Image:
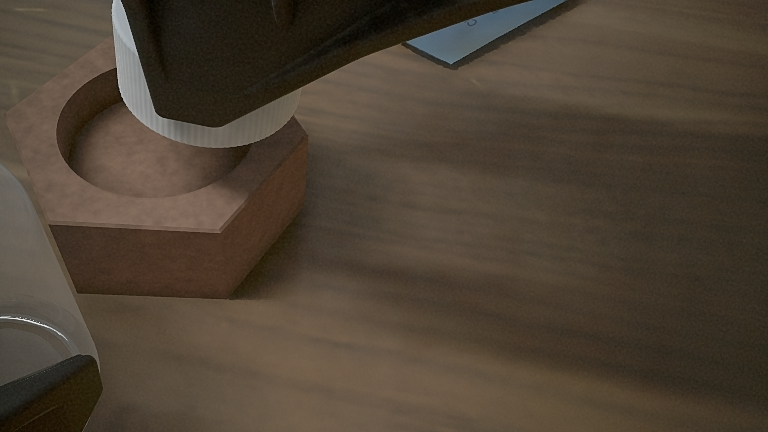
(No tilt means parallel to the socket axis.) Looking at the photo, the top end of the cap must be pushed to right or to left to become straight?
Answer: left
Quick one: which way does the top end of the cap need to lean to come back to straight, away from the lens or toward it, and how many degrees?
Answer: Away from the lens, 2°
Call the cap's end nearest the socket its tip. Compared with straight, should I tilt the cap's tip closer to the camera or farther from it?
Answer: Closer to the camera.
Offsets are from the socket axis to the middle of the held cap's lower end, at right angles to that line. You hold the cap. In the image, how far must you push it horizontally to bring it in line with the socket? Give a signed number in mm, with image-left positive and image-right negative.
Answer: +12.2 mm
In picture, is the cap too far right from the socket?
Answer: Yes
